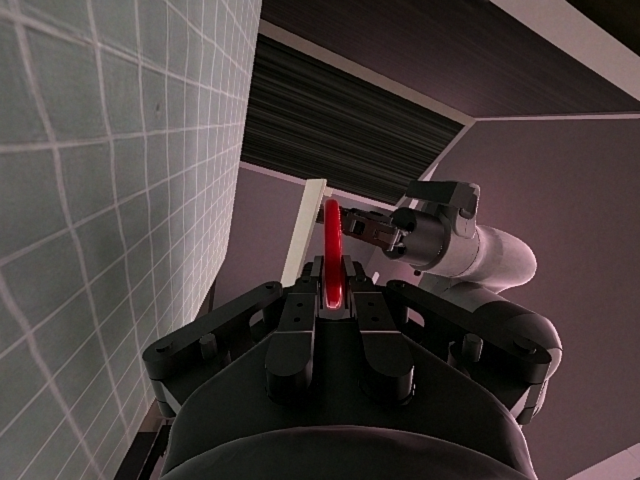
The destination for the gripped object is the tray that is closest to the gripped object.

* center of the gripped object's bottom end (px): [325, 253]
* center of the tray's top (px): [298, 247]
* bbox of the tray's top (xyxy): [281, 177, 327, 340]
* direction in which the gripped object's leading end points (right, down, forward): [-1.00, 0.02, 0.05]
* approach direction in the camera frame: [-0.95, -0.21, -0.24]
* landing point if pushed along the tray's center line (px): [303, 248]
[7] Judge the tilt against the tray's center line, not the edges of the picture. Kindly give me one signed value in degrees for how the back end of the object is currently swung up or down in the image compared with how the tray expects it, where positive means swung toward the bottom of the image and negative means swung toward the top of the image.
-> -13°
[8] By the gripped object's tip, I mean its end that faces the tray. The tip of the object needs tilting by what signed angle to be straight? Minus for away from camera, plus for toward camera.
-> +18°
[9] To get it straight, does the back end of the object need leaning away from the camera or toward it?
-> Away from the camera
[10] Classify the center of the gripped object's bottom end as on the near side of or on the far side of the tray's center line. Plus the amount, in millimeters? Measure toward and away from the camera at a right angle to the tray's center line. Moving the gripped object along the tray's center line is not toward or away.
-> Hard to tell from this view: somewhere between 40 mm to the near side and 12 mm to the near side. A closer look or another angle would help.
